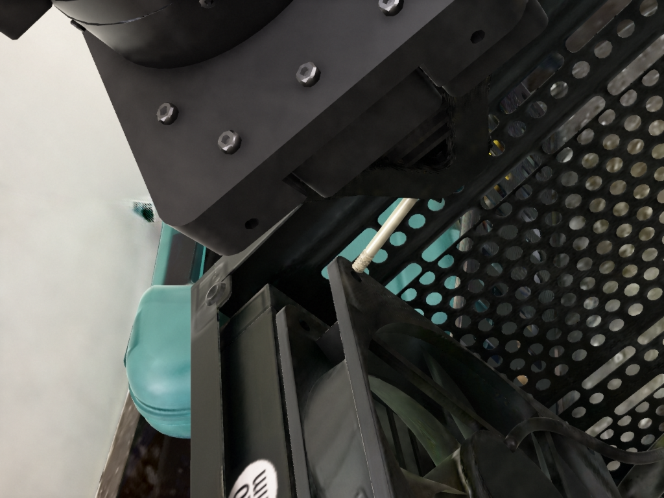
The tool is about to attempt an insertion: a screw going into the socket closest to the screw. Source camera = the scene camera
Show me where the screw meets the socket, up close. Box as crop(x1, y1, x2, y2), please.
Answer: crop(330, 160, 490, 320)
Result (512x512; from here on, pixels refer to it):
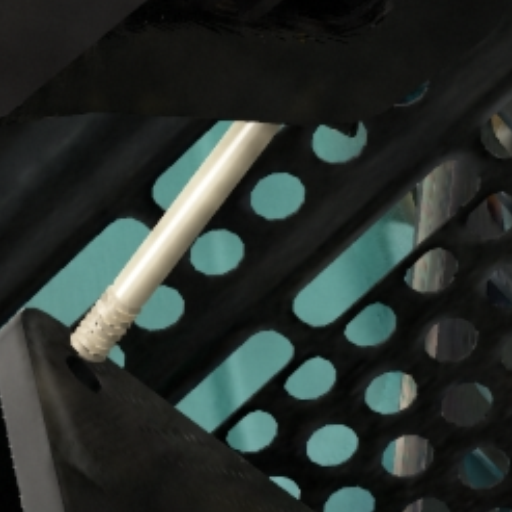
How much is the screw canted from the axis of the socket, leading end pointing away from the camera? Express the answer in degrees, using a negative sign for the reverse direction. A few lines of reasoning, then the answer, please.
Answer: If it were straight, the screw would be seen about 73° from end-on
It's seen about 61° from end-on
Its tail end leans 73 - 61 = 12° closer to the camera, so its leading end points farther from the camera
Answer: +12
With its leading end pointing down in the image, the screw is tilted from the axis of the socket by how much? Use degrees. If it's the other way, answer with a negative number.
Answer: +9
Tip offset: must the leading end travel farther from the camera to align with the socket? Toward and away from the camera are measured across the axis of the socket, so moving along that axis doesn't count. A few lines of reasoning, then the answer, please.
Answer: Leading end at [84, 351], socket at [83, 374]
Gap along the axis ≈ 2.8 mm
Pushed straight in, it lands at [61, 373]
Its miss has a component of 15.2 px closer to the camera
Scale that way ≈ 3.64 px/mm
Offset = 15.2 / 3.64 = 4.2 mm
Answer: Yes
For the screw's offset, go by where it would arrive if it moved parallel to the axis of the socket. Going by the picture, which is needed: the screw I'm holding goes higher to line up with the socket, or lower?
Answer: lower
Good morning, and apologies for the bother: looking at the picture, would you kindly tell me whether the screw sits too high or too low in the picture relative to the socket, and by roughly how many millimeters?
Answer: Too high, by 1.3 mm
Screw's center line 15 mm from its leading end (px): [182, 222]
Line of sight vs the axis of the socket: 72°
